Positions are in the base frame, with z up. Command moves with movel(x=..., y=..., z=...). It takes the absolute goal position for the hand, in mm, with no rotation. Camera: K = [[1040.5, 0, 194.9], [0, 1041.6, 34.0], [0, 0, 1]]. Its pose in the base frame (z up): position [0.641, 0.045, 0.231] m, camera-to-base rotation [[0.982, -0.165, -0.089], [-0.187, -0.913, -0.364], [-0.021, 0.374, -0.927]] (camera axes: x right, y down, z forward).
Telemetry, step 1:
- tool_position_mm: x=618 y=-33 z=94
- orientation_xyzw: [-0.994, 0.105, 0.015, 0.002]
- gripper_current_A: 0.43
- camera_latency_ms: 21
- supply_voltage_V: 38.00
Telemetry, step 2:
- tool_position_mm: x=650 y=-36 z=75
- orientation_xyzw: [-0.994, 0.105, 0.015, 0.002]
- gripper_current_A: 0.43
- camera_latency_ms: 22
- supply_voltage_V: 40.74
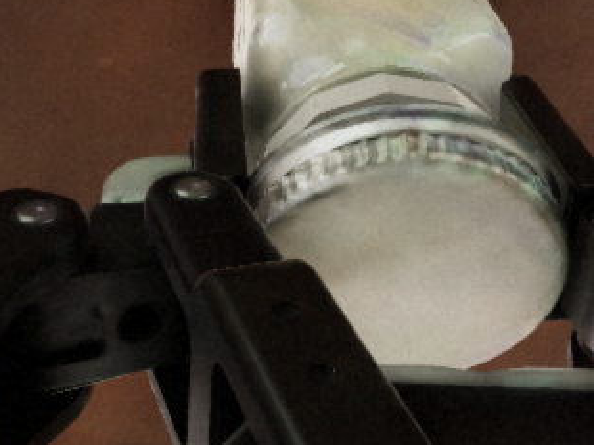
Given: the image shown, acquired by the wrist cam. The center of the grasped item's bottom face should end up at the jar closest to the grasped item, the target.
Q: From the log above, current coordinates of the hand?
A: x=650 y=-36 z=75

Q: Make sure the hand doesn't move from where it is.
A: movel(x=650, y=-36, z=75)
